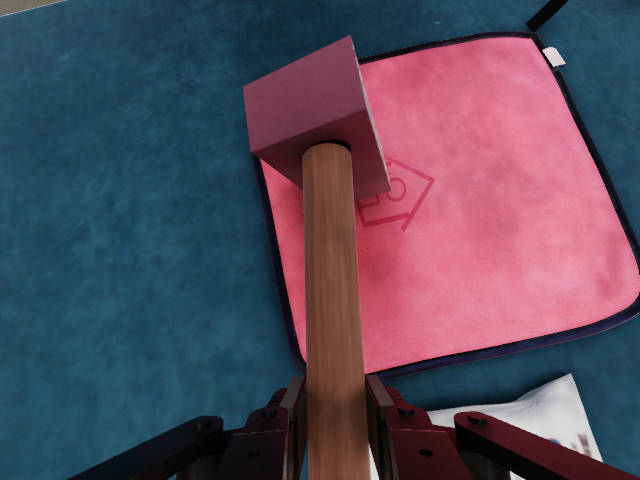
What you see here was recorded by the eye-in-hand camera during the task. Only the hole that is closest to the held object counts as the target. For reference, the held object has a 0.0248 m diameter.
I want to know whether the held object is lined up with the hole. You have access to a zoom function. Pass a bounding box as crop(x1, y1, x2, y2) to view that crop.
crop(220, 70, 500, 350)
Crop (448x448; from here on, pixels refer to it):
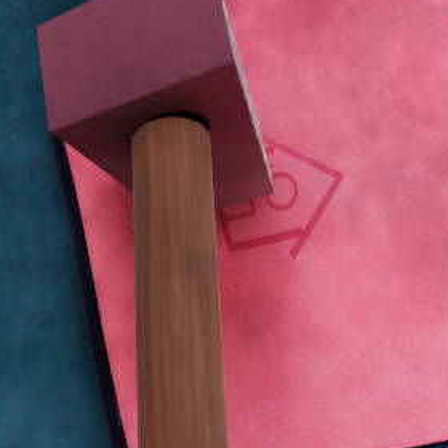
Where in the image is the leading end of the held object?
(170, 135)
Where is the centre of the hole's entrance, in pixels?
(170, 134)
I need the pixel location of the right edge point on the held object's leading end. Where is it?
(208, 131)
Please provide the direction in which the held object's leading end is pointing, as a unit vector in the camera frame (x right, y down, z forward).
[-0.03, -0.98, 0.20]
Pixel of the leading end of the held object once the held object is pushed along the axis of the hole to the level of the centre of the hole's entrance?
(169, 128)
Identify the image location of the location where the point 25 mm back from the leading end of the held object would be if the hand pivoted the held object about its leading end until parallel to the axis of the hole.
(184, 208)
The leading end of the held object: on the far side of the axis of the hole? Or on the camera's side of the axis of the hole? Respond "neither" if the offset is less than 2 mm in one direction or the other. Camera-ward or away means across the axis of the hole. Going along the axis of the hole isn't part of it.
Camera's side
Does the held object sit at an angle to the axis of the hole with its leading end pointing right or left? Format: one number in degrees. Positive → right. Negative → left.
7
